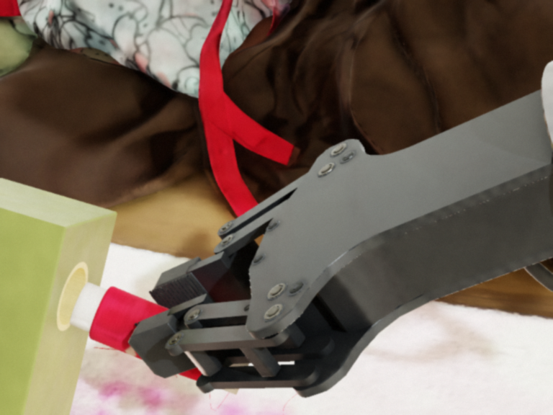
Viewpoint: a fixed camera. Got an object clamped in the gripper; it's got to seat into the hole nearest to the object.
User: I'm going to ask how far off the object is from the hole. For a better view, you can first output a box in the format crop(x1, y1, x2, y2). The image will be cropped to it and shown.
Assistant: crop(0, 115, 300, 415)
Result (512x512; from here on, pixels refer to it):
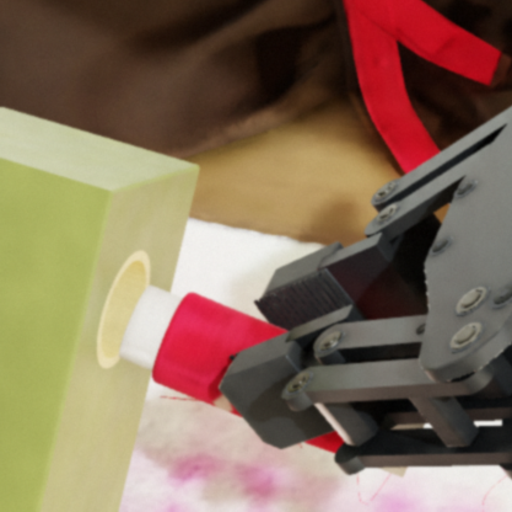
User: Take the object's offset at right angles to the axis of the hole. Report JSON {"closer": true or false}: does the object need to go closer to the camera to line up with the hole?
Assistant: {"closer": true}
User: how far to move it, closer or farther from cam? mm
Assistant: closer, 1.2 mm
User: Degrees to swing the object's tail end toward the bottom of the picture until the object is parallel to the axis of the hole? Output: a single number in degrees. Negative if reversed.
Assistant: -5
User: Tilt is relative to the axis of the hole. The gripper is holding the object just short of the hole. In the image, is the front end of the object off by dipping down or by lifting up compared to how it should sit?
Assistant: up
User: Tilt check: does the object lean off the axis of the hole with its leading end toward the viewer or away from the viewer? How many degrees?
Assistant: 10° toward
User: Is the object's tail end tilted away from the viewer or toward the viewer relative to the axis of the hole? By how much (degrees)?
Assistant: 10° away
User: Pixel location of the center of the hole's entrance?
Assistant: (124, 309)
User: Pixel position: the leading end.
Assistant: (134, 321)
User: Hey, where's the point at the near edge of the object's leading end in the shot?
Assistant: (129, 320)
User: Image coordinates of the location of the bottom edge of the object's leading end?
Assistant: (119, 357)
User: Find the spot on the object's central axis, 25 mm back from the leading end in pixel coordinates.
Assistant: (258, 371)
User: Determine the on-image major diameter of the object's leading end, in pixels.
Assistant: 79
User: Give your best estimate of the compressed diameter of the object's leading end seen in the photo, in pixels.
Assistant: 11
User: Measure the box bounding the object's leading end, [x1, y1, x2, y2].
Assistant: [118, 284, 150, 357]
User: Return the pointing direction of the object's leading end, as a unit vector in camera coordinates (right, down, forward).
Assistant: [-0.93, -0.37, 0.01]
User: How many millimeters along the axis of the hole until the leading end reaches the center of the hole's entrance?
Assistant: 2.2 mm
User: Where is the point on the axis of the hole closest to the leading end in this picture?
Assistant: (135, 312)
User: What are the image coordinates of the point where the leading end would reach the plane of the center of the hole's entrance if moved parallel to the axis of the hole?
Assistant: (123, 317)
